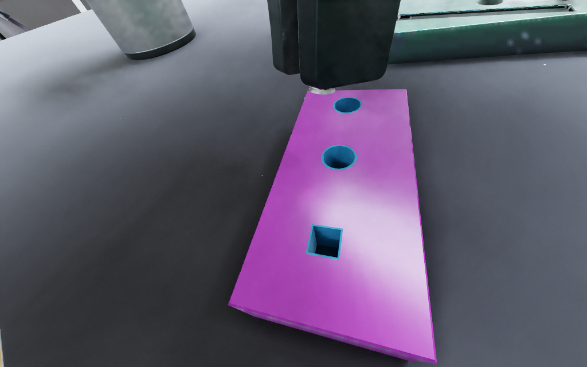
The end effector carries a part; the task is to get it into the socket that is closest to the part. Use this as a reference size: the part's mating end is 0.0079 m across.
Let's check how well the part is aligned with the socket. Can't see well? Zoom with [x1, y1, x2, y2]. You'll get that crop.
[260, 70, 410, 220]
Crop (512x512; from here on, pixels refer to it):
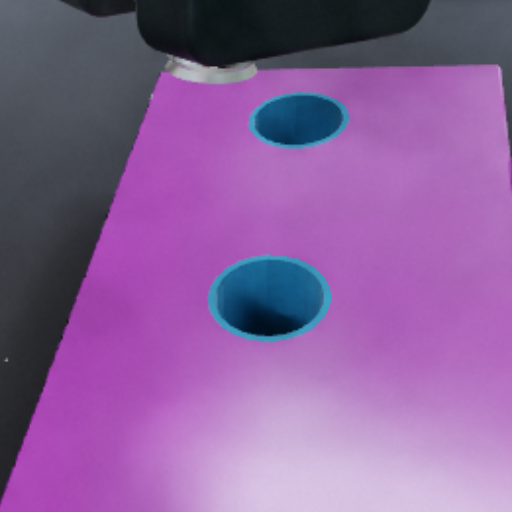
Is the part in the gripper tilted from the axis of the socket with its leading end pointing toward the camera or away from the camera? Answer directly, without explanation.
Toward
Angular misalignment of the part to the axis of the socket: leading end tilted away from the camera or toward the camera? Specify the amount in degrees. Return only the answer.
Toward, 12 degrees
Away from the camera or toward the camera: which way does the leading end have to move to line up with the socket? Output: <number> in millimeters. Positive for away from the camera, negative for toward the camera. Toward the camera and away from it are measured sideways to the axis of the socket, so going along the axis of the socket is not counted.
-3
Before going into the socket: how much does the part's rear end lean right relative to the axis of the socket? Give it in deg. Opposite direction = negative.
+8
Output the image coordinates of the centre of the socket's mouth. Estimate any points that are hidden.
(268, 296)
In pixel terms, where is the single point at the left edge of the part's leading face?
(165, 65)
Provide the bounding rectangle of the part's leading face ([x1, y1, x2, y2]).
[165, 53, 257, 83]
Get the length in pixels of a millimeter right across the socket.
9.3
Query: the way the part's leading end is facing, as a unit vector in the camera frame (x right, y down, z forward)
[-0.01, 0.76, 0.65]
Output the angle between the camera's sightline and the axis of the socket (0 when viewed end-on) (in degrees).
44 degrees
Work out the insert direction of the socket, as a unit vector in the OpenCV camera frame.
[0.16, 0.61, 0.78]
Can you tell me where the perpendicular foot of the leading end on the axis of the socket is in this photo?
(269, 80)
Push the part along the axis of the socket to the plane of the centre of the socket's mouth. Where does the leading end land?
(223, 280)
